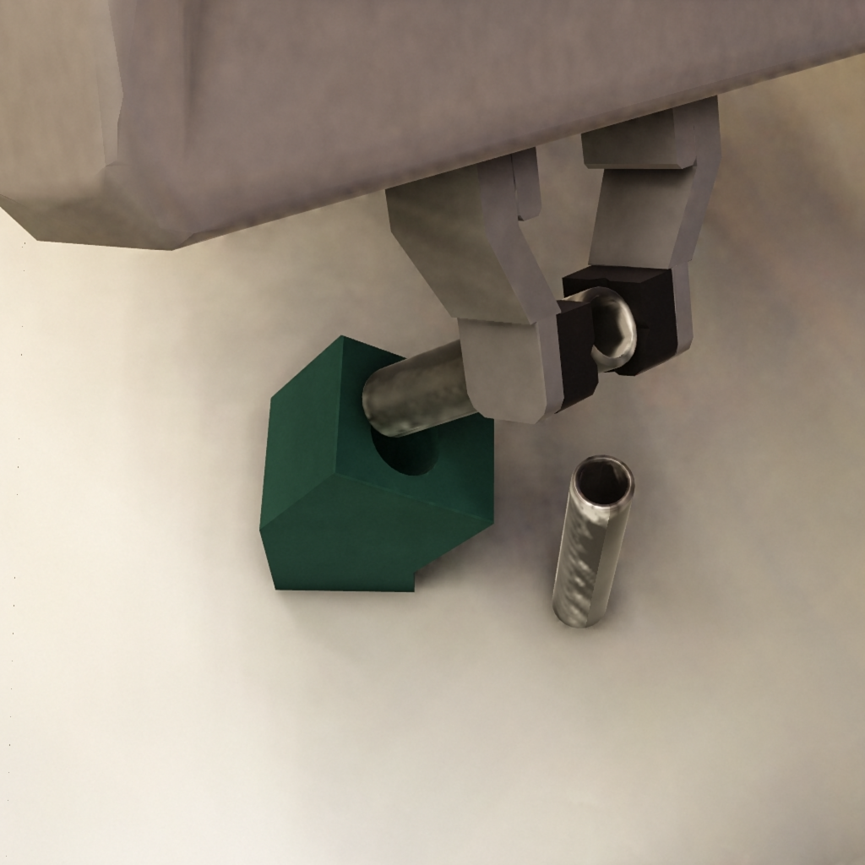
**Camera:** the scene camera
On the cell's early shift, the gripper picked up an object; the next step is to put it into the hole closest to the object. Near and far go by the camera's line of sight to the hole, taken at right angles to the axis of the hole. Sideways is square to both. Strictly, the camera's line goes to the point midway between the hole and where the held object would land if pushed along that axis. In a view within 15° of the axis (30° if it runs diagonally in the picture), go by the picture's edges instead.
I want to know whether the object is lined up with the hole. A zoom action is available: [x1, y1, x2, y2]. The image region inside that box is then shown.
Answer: [280, 310, 530, 560]
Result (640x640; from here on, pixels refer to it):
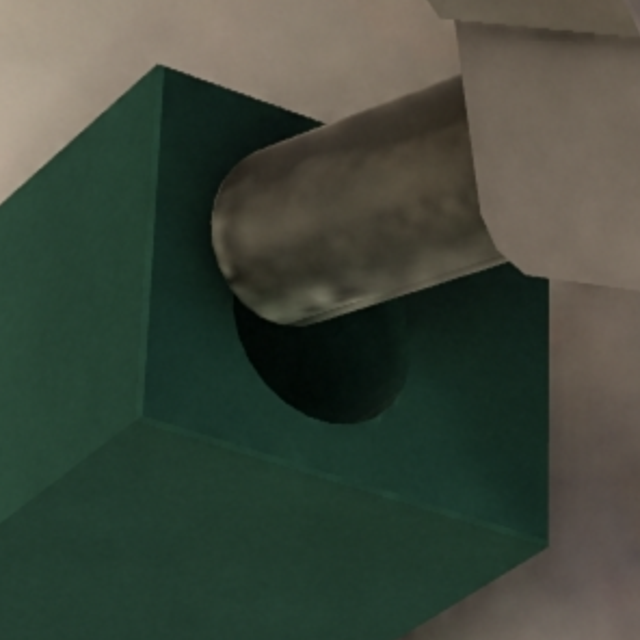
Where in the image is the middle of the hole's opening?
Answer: (323, 326)
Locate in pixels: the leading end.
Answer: (279, 239)
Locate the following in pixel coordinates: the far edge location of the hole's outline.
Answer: (385, 277)
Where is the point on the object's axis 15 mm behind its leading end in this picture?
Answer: (396, 198)
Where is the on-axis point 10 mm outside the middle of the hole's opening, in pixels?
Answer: (390, 276)
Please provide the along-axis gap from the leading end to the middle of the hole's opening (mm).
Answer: 2.8 mm
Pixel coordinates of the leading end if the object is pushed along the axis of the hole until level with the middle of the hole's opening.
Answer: (261, 253)
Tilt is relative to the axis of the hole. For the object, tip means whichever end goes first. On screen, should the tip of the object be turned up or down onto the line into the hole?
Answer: down
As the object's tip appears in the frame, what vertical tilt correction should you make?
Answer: Tip tilted down
